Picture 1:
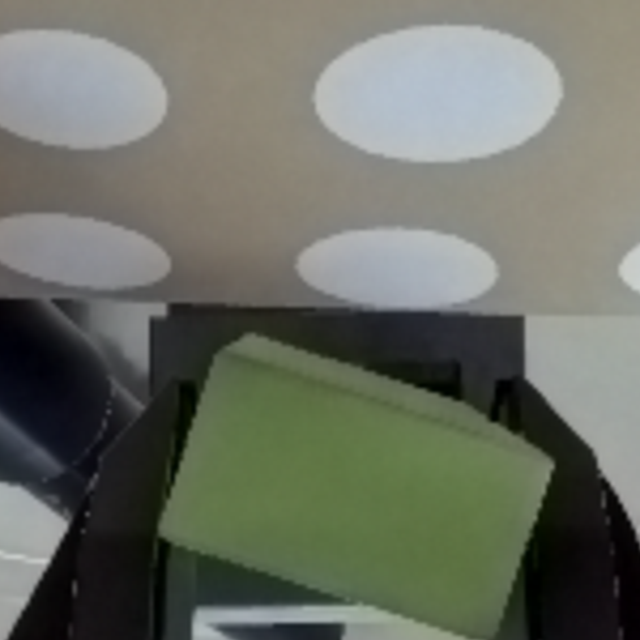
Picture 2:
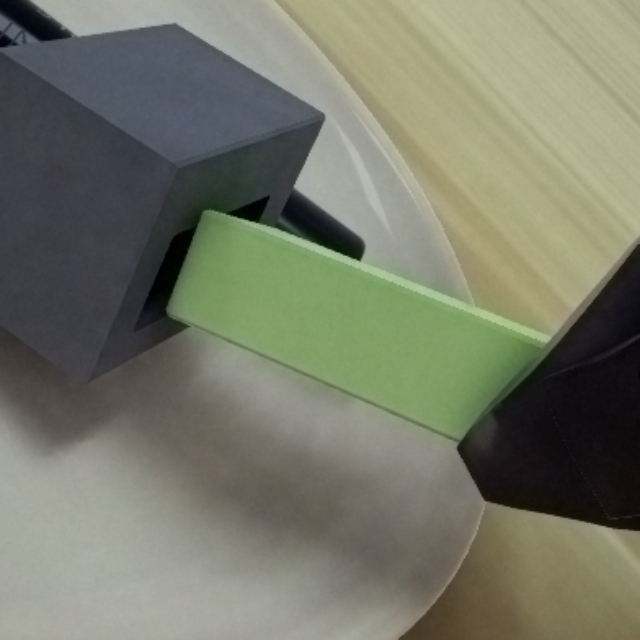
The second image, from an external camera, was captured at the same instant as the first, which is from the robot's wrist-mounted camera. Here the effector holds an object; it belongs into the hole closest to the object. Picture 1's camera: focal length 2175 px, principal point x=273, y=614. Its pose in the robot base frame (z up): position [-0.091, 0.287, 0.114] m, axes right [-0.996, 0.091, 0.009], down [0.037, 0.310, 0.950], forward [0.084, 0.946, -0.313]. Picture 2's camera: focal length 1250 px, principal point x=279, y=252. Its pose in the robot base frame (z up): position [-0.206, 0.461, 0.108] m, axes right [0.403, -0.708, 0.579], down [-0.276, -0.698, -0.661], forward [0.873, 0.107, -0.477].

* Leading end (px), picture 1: x=338, y=431
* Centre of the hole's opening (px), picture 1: x=342, y=431
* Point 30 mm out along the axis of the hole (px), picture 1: x=344, y=377
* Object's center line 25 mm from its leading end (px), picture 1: x=342, y=448
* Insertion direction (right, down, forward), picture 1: [0.03, 0.07, 1.00]
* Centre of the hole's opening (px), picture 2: x=204, y=261
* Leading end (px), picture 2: x=221, y=267
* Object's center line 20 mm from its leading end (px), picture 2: x=372, y=330
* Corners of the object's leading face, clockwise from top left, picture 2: x=201, y=206, x=274, y=227, x=239, y=320, x=161, y=313
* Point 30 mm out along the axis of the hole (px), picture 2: x=415, y=401
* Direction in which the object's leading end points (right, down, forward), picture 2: [-0.86, -0.35, 0.36]
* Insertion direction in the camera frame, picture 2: [-0.80, -0.53, 0.28]
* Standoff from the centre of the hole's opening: 2.2 mm
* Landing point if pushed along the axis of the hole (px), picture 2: x=207, y=258
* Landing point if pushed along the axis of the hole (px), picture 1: x=338, y=434
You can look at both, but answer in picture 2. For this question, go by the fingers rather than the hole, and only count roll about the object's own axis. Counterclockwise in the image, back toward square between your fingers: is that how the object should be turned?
Yes
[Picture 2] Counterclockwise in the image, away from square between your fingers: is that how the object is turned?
No
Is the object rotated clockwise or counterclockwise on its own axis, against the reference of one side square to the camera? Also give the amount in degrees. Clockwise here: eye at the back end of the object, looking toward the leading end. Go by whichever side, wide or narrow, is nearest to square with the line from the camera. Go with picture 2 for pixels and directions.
5° counterclockwise
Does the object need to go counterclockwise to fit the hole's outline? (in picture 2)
Yes
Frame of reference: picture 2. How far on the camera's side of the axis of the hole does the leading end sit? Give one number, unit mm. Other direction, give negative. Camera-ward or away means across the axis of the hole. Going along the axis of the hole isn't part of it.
-0.2
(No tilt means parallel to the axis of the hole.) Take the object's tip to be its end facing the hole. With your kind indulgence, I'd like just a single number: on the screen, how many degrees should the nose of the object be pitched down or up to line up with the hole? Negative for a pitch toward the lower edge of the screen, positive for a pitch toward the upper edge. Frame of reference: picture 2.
+10°
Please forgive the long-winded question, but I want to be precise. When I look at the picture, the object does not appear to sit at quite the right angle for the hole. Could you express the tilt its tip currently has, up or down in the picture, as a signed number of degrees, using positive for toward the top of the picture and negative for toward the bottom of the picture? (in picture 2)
-10°
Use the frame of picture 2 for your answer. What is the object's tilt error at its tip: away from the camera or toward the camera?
The tip is off by 6° away from the camera.
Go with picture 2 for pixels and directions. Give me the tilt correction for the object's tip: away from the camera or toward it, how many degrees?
Toward the camera, 6°
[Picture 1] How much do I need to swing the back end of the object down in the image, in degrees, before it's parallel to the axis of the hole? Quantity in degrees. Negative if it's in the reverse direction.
-12
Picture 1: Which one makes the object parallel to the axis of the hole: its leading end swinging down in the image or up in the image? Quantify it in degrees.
12° down
